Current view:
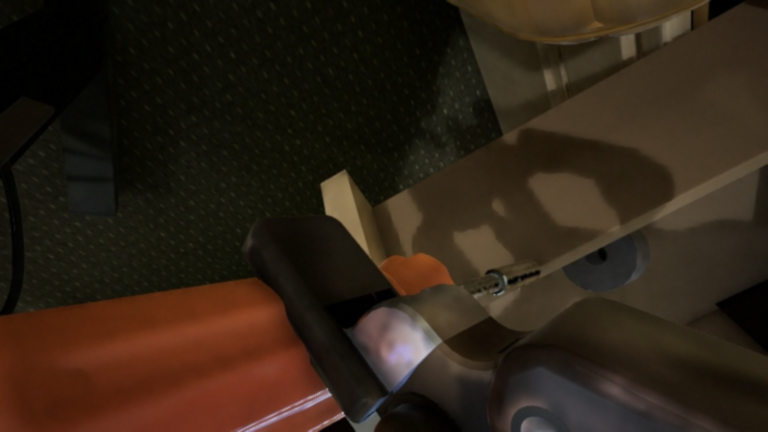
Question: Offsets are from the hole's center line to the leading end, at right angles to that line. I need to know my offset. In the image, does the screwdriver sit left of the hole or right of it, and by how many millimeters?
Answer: Right of it, 1.4 mm

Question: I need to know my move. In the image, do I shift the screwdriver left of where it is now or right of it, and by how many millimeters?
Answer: Left of it, 1.4 mm

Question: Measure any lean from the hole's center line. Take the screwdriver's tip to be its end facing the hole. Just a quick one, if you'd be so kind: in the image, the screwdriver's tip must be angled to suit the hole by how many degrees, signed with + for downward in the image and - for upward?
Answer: +2°

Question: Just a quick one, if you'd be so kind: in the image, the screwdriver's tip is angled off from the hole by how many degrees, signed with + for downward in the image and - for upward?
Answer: -2°

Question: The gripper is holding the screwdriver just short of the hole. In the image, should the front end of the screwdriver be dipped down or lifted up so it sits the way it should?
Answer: down
